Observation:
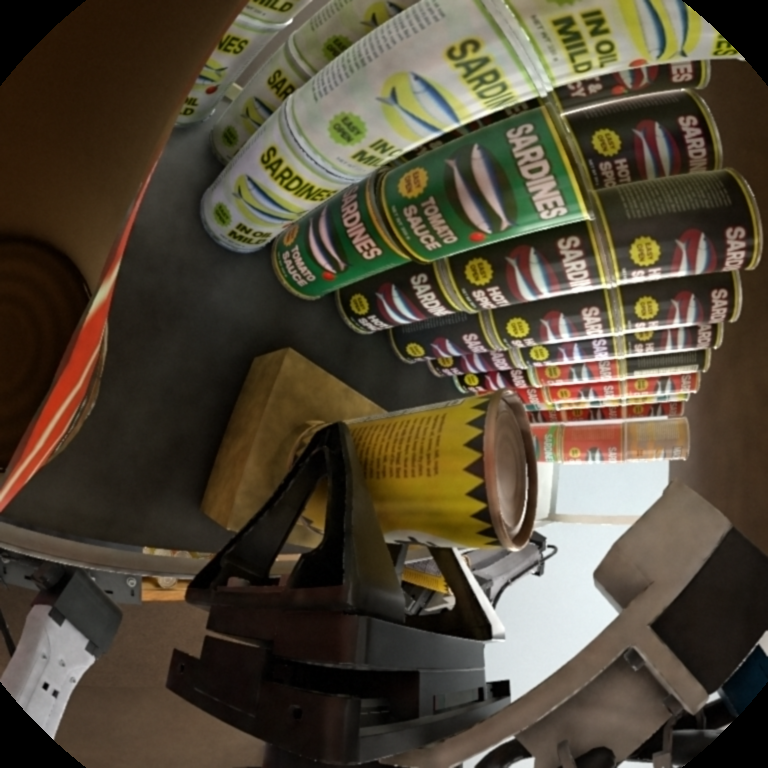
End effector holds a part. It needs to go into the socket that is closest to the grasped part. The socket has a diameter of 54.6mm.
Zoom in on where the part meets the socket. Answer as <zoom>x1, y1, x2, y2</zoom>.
<zoom>200, 310, 570, 680</zoom>
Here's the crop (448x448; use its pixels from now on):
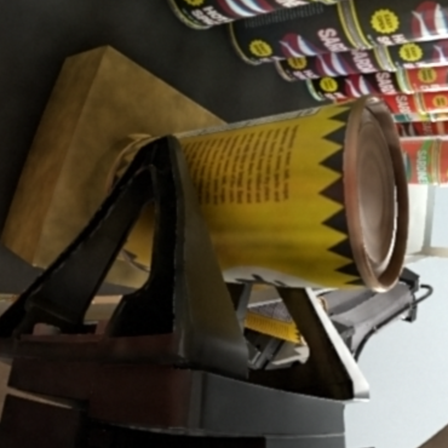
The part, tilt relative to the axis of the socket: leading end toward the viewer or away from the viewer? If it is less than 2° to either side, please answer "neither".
neither
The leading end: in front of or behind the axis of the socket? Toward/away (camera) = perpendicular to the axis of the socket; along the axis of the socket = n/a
In front
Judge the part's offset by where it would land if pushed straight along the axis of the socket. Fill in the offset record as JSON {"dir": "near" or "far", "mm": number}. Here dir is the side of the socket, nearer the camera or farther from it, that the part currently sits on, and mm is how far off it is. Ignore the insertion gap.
{"dir": "near", "mm": 2.7}
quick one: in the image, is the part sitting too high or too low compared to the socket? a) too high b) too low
b
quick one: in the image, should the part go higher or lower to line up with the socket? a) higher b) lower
a
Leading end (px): [159, 205]
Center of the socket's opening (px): [140, 198]
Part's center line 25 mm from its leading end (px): [209, 204]
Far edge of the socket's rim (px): [186, 207]
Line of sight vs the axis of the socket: 38°
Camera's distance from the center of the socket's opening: 17.3 cm
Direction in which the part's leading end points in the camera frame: [-0.79, 0.20, 0.58]
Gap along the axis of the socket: 0.0158 m
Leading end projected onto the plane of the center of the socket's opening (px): [135, 200]
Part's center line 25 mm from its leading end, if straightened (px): [206, 213]
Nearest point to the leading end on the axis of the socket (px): [165, 203]
